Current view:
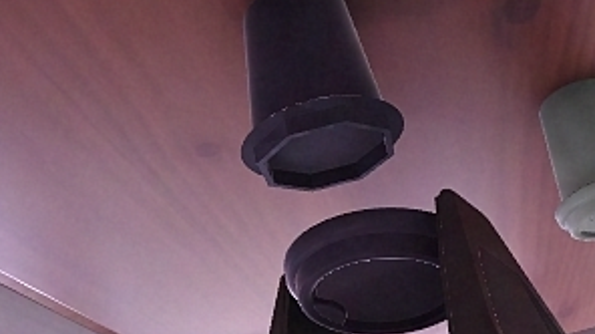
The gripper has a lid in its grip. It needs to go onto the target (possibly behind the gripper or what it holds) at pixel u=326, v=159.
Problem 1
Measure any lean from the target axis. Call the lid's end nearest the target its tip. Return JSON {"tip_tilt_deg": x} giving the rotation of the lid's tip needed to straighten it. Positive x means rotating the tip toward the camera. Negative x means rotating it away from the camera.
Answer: {"tip_tilt_deg": 11.9}

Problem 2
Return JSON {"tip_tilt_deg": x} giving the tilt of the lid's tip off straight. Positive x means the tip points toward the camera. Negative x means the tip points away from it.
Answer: {"tip_tilt_deg": -11.9}

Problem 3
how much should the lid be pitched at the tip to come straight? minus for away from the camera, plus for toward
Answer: +11.9°

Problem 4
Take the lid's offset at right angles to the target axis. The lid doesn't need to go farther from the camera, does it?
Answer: Yes, it does.

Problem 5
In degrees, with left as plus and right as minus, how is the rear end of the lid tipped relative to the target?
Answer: +8.8°

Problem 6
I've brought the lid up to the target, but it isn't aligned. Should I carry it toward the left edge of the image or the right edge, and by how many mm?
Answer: The left edge, 6 mm

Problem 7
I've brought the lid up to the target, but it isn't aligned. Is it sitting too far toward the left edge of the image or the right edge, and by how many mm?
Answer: The right edge, 6 mm

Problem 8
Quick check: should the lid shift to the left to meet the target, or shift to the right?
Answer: It should shift to the left.
